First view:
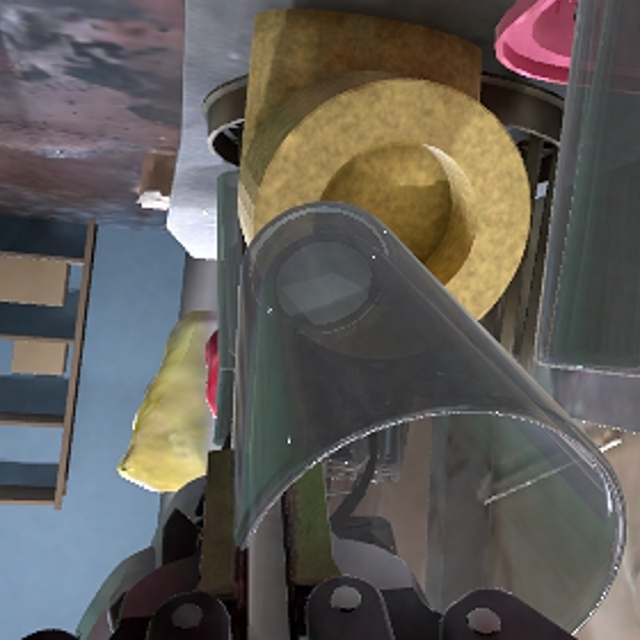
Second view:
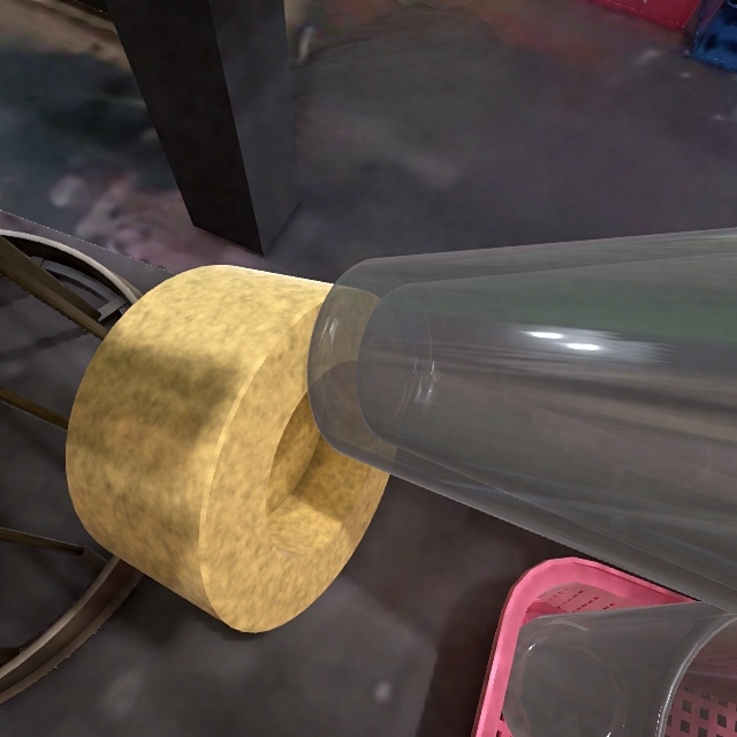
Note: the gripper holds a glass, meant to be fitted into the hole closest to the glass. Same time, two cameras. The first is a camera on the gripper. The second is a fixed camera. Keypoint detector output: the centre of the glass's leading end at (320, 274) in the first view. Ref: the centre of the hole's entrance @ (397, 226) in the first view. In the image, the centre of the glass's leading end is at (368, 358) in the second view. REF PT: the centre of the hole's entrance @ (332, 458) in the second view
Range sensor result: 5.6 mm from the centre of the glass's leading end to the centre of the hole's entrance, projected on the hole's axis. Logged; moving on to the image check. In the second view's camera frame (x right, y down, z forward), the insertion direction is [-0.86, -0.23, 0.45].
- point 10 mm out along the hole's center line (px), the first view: (406, 234)
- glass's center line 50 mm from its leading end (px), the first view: (351, 358)
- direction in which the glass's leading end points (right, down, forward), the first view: [-0.14, -0.39, 0.91]
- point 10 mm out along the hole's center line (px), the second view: (362, 469)
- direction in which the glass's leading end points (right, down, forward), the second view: [-0.83, -0.14, 0.54]
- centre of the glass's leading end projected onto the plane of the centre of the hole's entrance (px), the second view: (350, 354)
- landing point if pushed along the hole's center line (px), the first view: (316, 269)
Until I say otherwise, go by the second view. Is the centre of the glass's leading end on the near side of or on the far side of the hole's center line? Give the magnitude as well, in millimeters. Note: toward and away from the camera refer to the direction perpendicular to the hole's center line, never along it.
near side, 8.6 mm
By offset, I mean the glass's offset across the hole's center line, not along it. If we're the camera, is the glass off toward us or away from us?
toward us
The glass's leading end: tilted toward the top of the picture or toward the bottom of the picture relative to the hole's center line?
down
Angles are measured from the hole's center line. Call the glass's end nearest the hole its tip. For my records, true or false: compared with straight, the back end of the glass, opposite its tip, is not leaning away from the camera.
True
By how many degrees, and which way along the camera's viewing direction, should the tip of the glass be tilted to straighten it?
7° toward the camera
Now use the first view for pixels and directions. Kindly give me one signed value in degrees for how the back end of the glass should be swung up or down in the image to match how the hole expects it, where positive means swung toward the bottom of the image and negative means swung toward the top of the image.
-7°
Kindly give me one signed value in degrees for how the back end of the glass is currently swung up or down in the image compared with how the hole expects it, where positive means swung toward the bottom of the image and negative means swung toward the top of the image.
+7°
